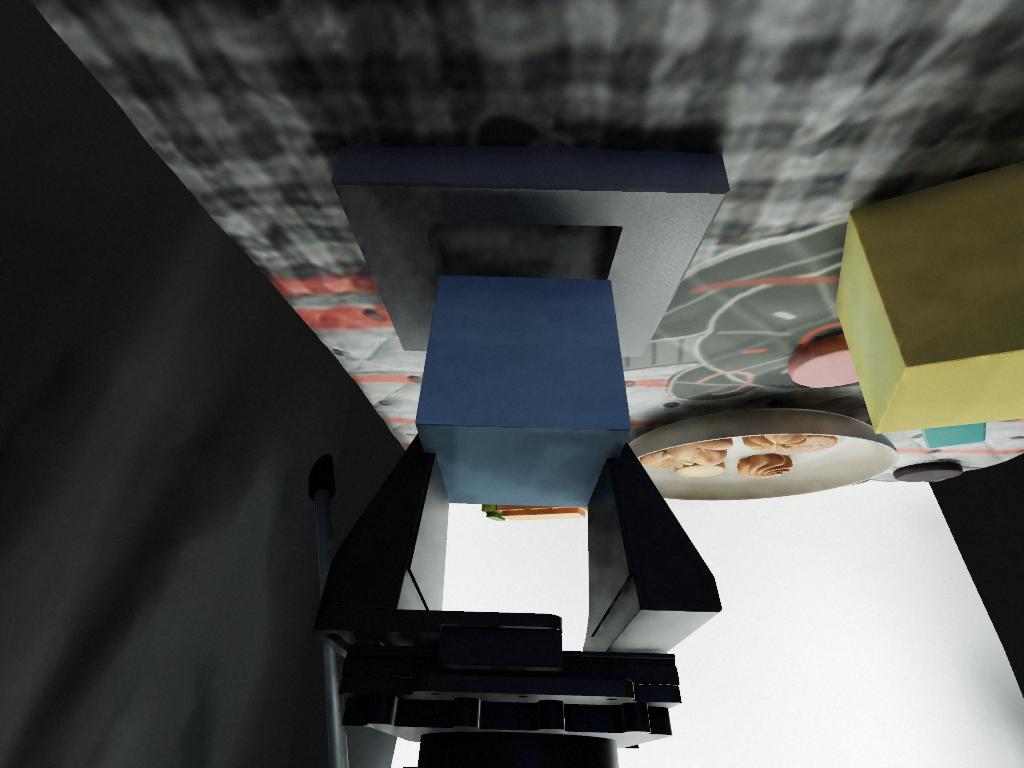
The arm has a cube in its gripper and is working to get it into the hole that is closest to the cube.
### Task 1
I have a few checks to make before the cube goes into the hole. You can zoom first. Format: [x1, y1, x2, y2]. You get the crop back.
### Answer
[360, 100, 780, 520]
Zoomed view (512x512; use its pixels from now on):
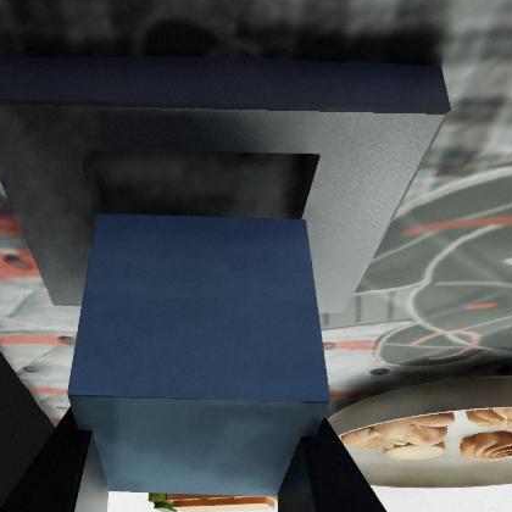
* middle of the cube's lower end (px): (197, 285)
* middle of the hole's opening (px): (197, 226)
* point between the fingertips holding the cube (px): (201, 341)
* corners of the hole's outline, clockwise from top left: (78, 148), (320, 153), (282, 282), (108, 278)
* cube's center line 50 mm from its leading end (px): (195, 423)
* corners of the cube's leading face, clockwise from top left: (96, 212), (306, 218), (276, 341), (114, 337)
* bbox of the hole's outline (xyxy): [78, 148, 320, 282]
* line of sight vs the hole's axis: 53 degrees
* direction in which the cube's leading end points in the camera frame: [0.03, -0.82, 0.57]
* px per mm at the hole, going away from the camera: 2.1
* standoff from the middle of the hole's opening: 7.5 mm
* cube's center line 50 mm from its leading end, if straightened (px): (194, 434)
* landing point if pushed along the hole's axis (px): (198, 266)

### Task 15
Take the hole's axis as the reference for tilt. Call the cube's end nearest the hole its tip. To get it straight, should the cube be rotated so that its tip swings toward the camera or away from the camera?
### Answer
Toward the camera

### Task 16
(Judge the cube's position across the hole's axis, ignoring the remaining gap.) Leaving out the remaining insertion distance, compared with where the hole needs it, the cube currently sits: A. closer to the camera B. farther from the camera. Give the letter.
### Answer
B

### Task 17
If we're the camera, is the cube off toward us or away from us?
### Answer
away from us

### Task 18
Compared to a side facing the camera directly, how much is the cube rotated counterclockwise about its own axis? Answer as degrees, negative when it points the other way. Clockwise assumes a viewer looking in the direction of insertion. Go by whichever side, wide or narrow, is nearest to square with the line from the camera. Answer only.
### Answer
-1
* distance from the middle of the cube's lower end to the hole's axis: 21.5 mm
